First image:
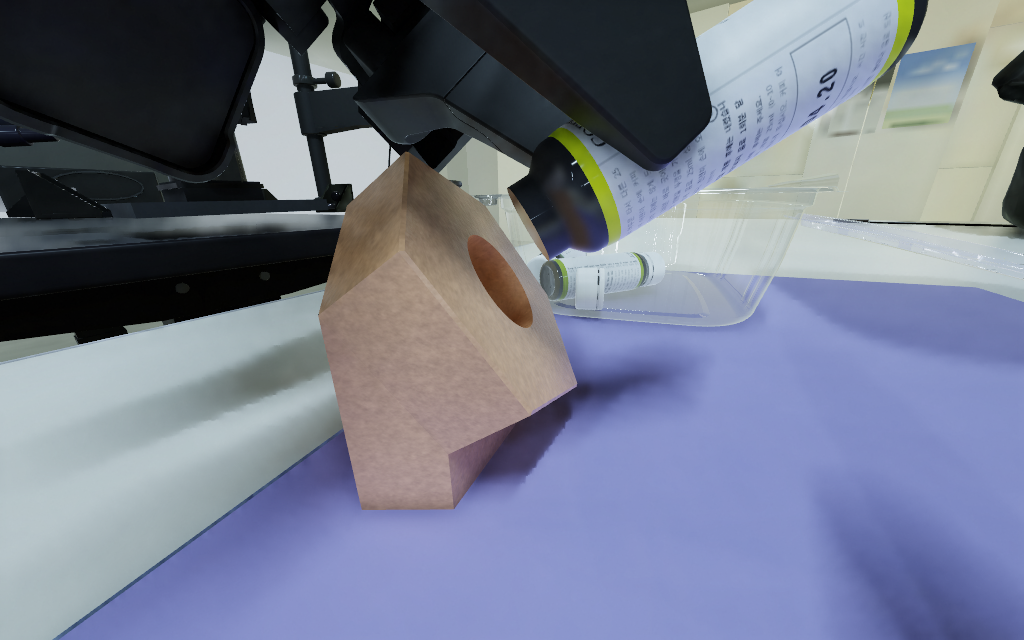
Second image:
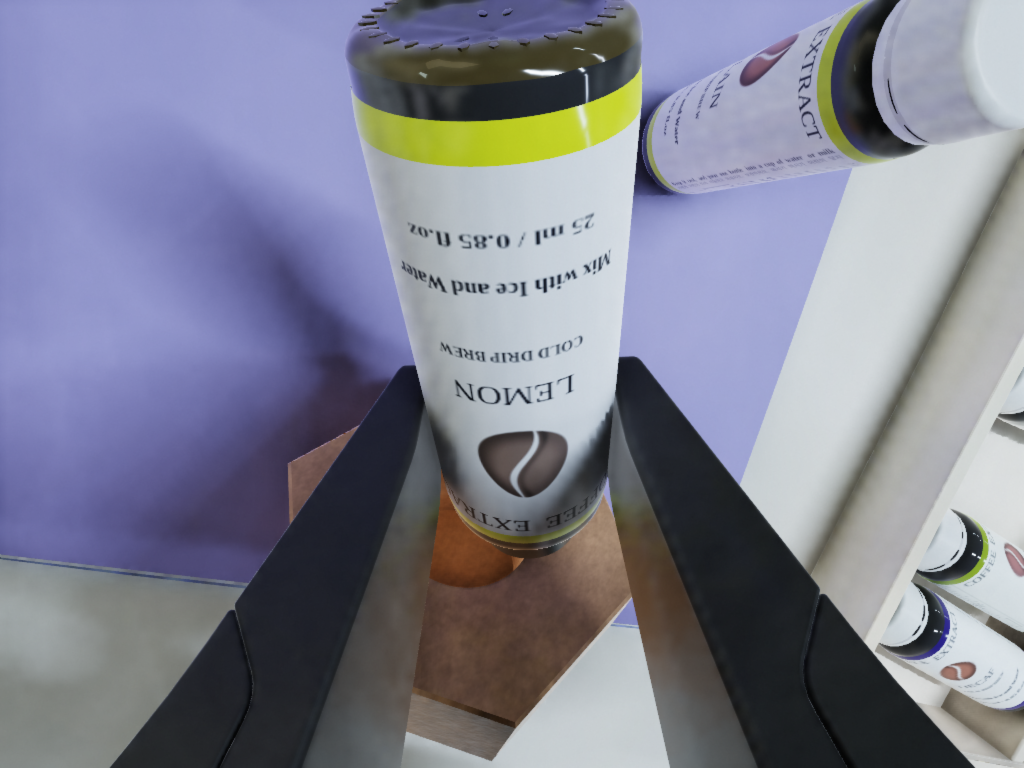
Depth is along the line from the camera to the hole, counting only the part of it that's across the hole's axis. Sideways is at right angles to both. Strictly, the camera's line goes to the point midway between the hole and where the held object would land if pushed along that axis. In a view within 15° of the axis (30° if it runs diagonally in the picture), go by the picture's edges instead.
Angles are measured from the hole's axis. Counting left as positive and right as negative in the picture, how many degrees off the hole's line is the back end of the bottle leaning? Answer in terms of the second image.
15°

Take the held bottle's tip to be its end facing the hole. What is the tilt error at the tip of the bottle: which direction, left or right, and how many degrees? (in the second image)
Right, 15°

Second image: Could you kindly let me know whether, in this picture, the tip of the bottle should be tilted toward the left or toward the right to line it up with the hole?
The tip should be tilted toward the left.

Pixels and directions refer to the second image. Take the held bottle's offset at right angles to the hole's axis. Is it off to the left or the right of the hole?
right

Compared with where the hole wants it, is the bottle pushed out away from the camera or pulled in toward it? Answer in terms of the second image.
Pulled in

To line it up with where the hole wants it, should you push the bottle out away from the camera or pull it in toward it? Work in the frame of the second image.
Push out

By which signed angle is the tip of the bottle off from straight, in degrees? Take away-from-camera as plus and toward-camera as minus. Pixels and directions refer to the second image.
+5°

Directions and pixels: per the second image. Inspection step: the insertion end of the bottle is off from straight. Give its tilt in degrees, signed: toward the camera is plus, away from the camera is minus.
-5°

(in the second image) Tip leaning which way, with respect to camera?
Away from the camera.
